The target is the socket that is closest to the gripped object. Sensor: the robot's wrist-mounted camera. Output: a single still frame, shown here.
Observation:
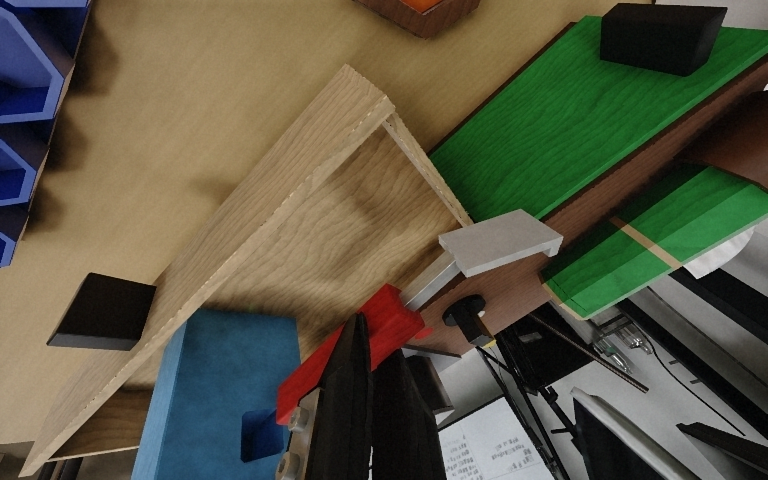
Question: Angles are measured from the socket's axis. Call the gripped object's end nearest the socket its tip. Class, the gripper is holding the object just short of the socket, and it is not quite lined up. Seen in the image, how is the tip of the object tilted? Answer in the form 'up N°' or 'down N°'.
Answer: down 5.0°
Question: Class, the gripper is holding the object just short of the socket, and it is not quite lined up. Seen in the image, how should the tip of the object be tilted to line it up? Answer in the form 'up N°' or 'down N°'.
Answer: up 5.0°
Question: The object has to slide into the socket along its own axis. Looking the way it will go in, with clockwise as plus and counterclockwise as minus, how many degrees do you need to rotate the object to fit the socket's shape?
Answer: -9.5°
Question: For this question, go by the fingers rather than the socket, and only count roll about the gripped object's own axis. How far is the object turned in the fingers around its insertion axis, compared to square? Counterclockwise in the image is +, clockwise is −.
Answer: 12.5°
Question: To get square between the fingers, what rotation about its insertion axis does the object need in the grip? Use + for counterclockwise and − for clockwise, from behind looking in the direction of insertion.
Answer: -12.5°
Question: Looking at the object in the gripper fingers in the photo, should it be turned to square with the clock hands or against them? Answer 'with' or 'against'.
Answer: with
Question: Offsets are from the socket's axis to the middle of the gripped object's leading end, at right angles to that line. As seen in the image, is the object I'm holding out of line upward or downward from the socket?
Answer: upward
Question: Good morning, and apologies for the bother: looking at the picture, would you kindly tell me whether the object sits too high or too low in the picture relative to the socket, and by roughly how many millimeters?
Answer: Too high, by 3.5 mm
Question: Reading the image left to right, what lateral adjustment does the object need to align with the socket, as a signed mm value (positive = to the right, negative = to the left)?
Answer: -2.2 mm
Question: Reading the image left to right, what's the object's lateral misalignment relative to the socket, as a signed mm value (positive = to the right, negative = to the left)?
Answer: +2.2 mm
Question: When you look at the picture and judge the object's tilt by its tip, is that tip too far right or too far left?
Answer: The tip is too far left.
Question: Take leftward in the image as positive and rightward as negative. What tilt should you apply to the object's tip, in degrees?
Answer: -2.8°
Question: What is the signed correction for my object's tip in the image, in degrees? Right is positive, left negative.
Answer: 2.8°
